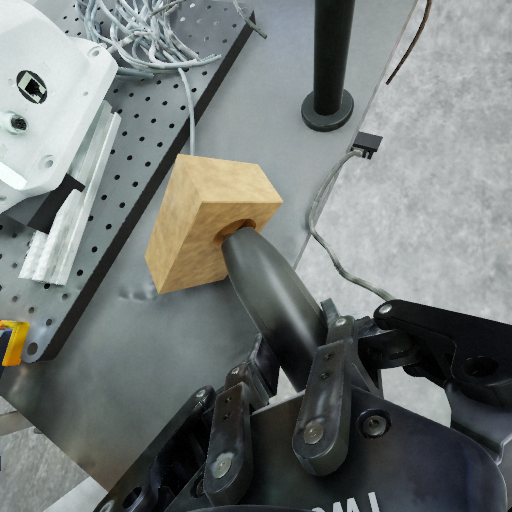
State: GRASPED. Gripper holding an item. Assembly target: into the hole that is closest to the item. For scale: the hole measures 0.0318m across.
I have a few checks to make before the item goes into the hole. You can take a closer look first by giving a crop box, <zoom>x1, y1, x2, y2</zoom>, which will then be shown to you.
<zoom>140, 160, 370, 390</zoom>
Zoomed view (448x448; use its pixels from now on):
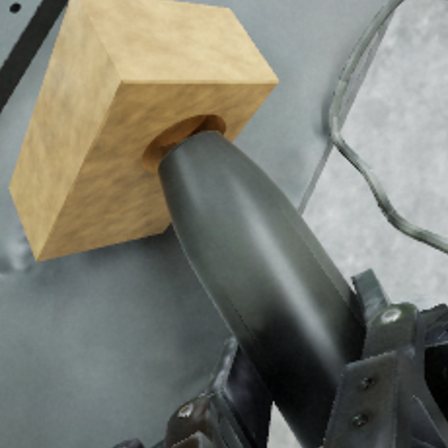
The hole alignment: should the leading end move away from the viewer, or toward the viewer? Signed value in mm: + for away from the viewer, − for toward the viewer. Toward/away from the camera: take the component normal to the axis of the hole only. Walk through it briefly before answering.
Leading end at (187, 150), hole at (185, 145)
Gap along the axis ≈ 2.5 mm
Pushed straight in, it lands at (184, 144)
Its miss has a component of 0.9 px toward the viewer
Scale that way ≈ 1.37 px/mm
Offset = 0.9 / 1.37 = 0.7 mm
So: 0.7
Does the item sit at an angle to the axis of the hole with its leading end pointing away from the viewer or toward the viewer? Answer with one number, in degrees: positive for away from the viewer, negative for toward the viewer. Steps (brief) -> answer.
If it were straight, the item would be seen about 63° from end-on
It's seen about 72° from end-on
Its back end leans 72 - 63 = 9° away from the viewer, so its leading end points toward the viewer
So: -9
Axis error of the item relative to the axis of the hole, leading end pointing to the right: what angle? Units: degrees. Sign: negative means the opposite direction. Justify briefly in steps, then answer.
Leading end at (187, 150)
50 mm back along its center line: (268, 276)
If it were straight, that would be at (258, 279)
The difference has a component of 11.0 px to the right
At about 3.21 px/mm, that's 11.0 / 3.21 = 3.4 mm
Its back end leans asin(3.4 / 50) = 4° that way, so its leading end points to the left
So: -4
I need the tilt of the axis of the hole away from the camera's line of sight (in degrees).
62°
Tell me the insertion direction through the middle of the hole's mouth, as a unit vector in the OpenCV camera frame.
[-0.46, -0.81, 0.36]
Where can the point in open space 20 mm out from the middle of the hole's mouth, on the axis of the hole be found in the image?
(211, 192)
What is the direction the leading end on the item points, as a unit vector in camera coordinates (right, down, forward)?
[-0.54, -0.82, 0.21]
